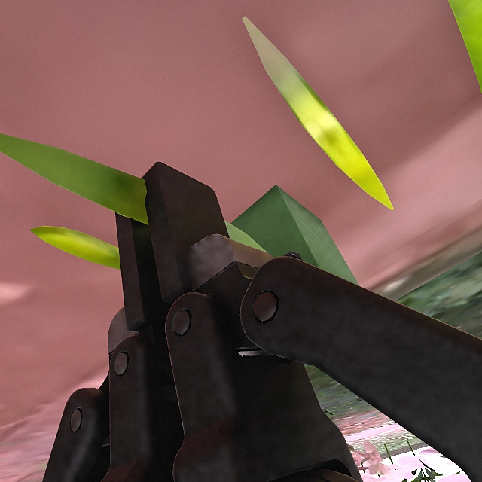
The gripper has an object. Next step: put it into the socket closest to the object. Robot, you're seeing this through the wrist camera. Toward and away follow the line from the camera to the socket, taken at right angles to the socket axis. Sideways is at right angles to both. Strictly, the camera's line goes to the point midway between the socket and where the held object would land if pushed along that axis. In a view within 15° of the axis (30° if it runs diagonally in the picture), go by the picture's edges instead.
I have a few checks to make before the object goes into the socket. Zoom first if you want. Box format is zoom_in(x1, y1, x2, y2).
zoom_in(190, 190, 320, 320)
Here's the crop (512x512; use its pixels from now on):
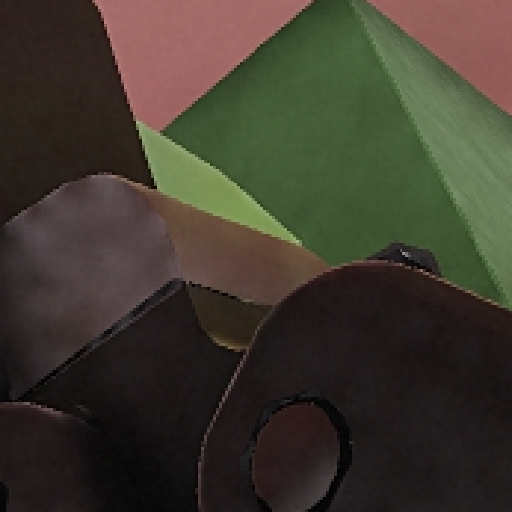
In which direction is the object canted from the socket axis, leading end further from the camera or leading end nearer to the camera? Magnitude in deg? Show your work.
If it were straight, the object would be seen about 43° from end-on
It's seen about 38° from end-on
Its back end leans 43 - 38 = 5° nearer to the camera, so its leading end points further from the camera
Final answer: further, 5°
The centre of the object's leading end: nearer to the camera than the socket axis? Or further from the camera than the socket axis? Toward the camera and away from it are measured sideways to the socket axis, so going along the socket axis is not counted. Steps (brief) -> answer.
Leading end at (299, 247), socket at (391, 299)
Gap along the axis ≈ 18.5 mm
Pushed straight in, it lands at (402, 305)
Its miss has a component of 12.8 px nearer to the camera
Scale that way ≈ 7.44 px/mm
Offset = 12.8 / 7.44 = 1.7 mm
Final answer: nearer
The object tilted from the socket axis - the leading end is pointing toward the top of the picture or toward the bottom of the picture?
up
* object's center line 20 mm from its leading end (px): (167, 193)
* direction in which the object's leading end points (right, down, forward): [0.62, 0.26, 0.74]
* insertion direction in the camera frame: [0.64, 0.35, 0.68]
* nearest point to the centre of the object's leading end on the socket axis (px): (287, 242)
